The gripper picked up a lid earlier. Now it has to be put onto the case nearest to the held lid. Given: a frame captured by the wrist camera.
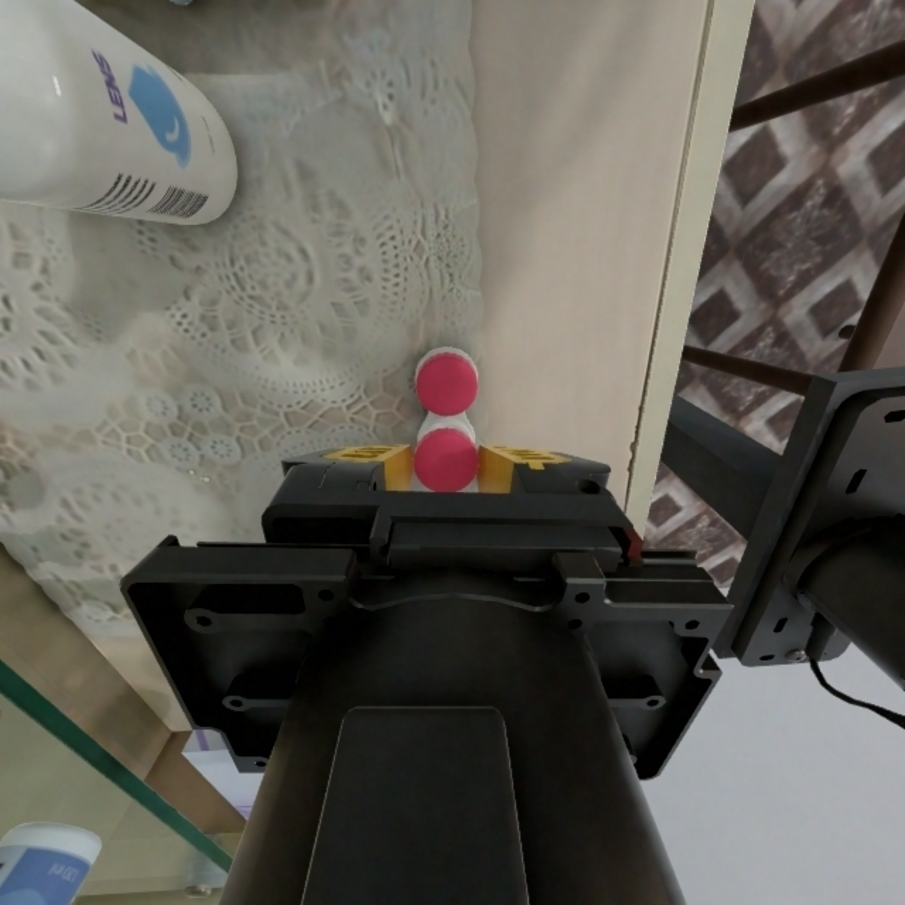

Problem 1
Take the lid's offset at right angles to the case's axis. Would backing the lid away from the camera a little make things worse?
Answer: No
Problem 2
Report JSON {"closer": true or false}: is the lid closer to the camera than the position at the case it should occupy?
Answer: {"closer": true}
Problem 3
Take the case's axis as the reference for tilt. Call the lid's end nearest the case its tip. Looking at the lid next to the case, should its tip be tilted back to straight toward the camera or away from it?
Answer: Its tip should be tilted back toward the camera.
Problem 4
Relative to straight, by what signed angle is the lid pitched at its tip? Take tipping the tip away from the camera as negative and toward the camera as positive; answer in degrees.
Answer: -8°
